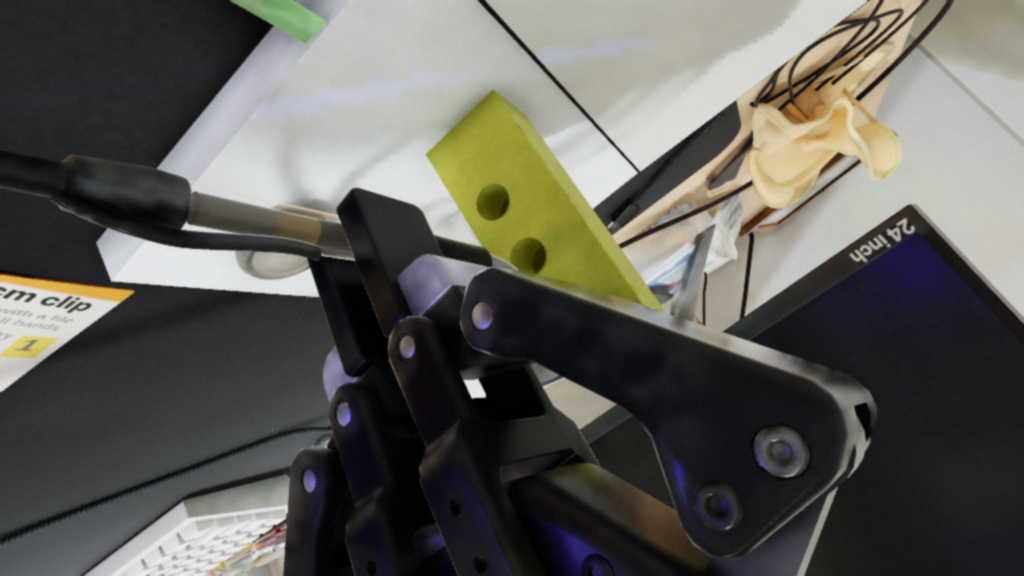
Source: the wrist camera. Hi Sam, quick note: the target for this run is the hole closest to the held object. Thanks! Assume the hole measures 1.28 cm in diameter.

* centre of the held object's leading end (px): [514, 273]
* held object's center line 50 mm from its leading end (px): [392, 248]
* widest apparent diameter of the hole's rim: 40 px
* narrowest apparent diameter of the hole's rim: 35 px
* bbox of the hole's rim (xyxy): [510, 237, 546, 276]
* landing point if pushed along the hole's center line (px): [517, 273]

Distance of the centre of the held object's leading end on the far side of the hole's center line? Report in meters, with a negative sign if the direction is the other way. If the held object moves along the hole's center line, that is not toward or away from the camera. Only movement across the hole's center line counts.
0.0023

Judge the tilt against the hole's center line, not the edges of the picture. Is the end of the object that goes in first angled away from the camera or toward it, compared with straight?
toward

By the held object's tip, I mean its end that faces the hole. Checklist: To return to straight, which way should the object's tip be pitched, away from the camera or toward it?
The tip should be pitched 12° away from the camera.
